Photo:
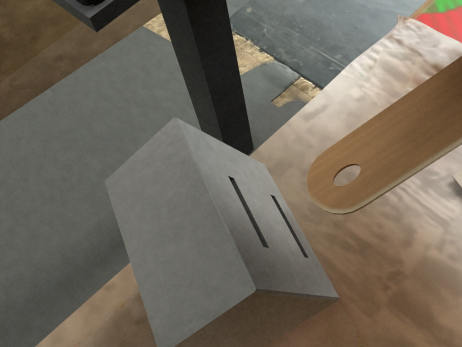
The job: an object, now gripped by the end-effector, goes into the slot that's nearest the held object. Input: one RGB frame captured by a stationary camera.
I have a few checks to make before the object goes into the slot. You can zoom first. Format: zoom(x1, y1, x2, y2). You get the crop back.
zoom(192, 50, 462, 320)
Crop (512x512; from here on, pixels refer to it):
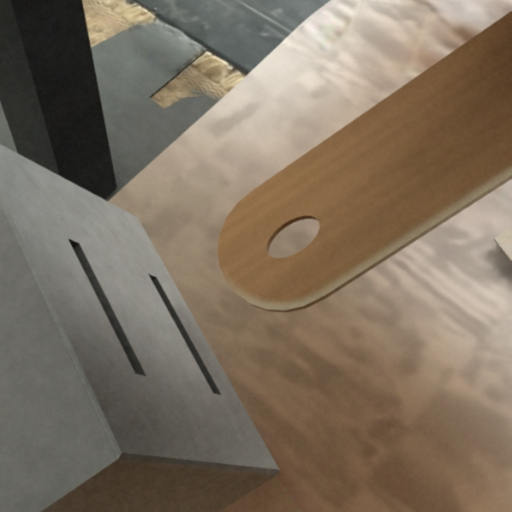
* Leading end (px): (227, 282)
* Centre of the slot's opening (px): (183, 332)
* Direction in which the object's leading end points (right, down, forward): [-0.79, 0.57, 0.23]
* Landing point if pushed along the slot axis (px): (177, 319)
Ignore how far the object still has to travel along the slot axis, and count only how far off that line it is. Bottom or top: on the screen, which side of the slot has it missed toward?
top
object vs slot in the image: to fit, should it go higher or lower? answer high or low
low
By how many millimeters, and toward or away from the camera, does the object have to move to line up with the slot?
1.8 mm toward the camera.
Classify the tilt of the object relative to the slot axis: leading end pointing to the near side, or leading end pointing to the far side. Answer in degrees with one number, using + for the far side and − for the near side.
-6.2
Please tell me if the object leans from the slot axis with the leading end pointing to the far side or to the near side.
Near side
